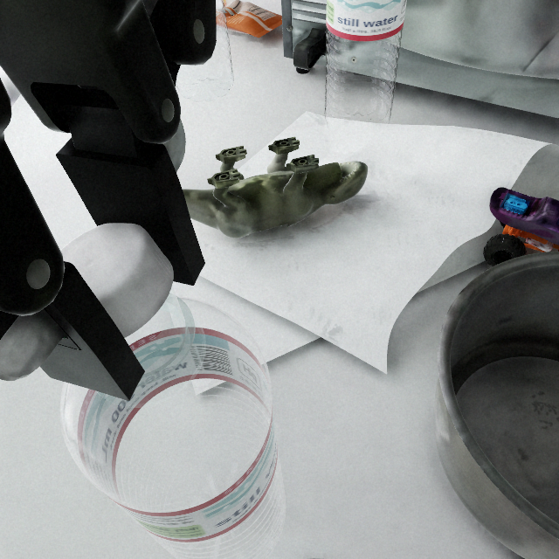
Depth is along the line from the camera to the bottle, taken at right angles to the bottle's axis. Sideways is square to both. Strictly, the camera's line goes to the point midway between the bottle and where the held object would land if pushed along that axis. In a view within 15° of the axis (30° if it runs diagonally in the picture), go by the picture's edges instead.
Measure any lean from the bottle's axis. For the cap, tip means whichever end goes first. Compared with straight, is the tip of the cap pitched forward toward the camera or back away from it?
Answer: The tip is pitched forward toward the camera.
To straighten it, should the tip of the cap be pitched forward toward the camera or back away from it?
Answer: The tip should be pitched back away from the camera.
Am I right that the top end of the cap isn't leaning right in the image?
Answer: Yes
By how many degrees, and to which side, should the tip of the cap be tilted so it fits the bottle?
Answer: 11.4° to the left
